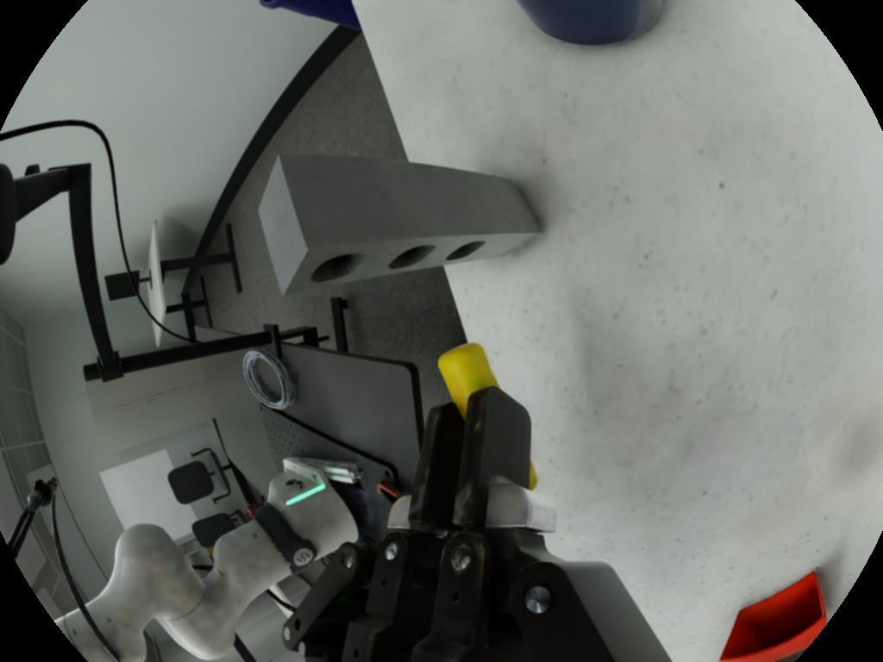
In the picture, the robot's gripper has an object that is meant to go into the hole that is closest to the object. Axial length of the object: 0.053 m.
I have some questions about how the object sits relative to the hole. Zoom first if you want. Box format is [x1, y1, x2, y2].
[350, 200, 600, 450]
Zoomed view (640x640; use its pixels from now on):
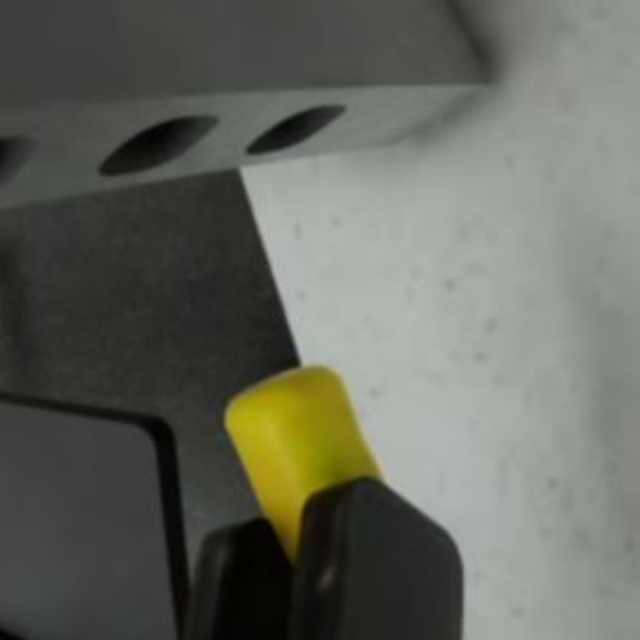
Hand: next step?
Swing the object's back end 5 deg nearer to the camera, pivoting on its leading end. Shift the object 0.9 mm to the left and 3.5 mm further from the camera. Then guide it straight in.
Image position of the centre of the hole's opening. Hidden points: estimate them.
(159, 146)
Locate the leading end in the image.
(272, 378)
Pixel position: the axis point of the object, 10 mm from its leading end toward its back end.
(307, 456)
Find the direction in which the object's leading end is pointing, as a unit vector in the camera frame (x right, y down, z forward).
[-0.41, -0.91, 0.00]
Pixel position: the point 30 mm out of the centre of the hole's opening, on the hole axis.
(258, 366)
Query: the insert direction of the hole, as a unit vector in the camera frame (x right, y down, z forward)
[-0.41, -0.91, 0.08]
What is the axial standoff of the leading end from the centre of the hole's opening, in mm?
32.0
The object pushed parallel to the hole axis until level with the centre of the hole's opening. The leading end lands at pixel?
(162, 135)
